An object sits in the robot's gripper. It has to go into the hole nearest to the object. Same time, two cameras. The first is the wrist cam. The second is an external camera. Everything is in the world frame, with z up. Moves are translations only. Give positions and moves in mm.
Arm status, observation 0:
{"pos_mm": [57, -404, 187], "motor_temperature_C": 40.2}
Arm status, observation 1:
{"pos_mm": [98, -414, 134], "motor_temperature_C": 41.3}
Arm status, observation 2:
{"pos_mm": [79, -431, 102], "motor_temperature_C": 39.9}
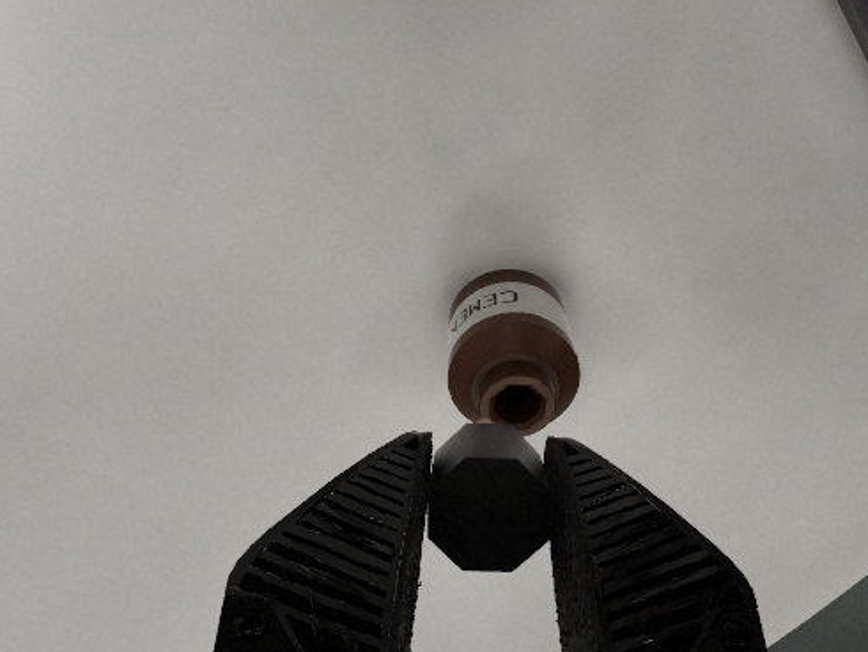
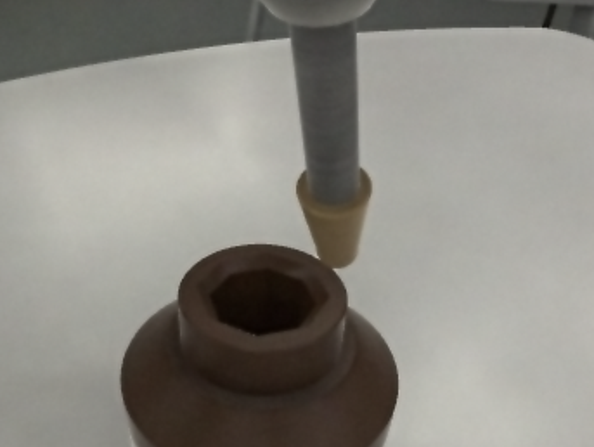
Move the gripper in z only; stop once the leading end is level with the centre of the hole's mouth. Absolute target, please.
[79, -431, 93]
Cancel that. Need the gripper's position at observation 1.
[98, -414, 134]
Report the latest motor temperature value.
39.9 C
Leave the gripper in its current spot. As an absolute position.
[79, -431, 102]
